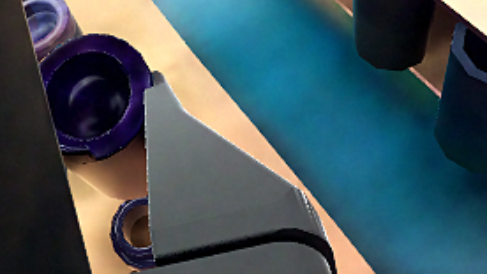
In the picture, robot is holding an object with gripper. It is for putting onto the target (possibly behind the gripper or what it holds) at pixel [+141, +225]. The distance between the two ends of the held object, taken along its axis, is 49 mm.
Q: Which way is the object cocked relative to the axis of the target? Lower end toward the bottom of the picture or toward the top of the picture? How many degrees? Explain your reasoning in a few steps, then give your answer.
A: Lower end at (128, 144)
30 mm back along its center line: (102, 111)
If it were straight, that would be at (96, 92)
The difference has a component of 19.2 px toward the bottom of the picture
At about 3.62 px/mm, that's 19.2 / 3.62 = 5.3 mm
Its top leans asin(5.3 / 30) = 10° that way, so its lower end points toward the top of the picture
Answer: up, 10°
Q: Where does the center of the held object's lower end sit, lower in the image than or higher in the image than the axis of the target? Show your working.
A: Lower end at (128, 144), target at (141, 225)
Gap along the axis ≈ 51.5 mm
Pushed straight on, it lands at (169, 208)
Its miss has a component of 14.3 px toward the top of the picture
Scale that way ≈ 2.98 px/mm
Offset = 14.3 / 2.98 = 4.8 mm
Answer: higher
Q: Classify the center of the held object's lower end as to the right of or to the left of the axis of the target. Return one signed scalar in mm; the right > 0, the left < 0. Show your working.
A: Lower end at (128, 144), target at (141, 225)
Gap along the axis ≈ 51.5 mm
Pushed straight on, it lands at (169, 208)
Its miss has a component of 28.5 px to the right
Scale that way ≈ 2.8 px/mm
Offset = 28.5 / 2.8 = 10.2 mm
Answer: 10.2
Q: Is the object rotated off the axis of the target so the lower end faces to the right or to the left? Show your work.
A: Lower end at (128, 144)
30 mm back along its center line: (102, 111)
If it were straight, that would be at (96, 92)
The difference has a component of 6.0 px to the right
At about 3.87 px/mm, that's 6.0 / 3.87 = 1.6 mm
Its top leans asin(1.6 / 30) = 3° that way, so its lower end points to the left
Answer: left
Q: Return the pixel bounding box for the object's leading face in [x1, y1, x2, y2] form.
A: [78, 93, 180, 199]
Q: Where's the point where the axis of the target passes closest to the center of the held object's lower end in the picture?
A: (94, 164)
